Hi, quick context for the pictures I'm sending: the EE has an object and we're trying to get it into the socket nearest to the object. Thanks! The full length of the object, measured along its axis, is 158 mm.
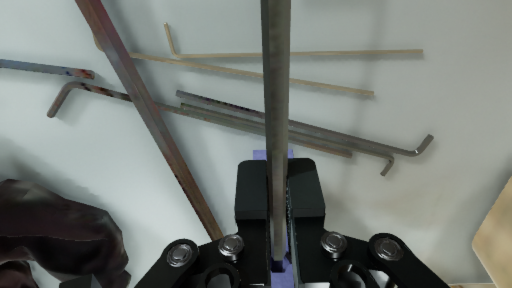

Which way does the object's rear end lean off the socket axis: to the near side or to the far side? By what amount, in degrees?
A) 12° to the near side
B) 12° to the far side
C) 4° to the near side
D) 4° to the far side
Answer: C

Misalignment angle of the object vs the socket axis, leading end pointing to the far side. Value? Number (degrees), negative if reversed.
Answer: +4

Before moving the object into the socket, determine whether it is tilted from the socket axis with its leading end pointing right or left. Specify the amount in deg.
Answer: Right, 1°
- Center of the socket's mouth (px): (277, 262)
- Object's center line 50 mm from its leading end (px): (276, 138)
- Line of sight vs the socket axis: 33°
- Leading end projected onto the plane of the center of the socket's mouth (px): (277, 262)
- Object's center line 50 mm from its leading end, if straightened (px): (281, 129)
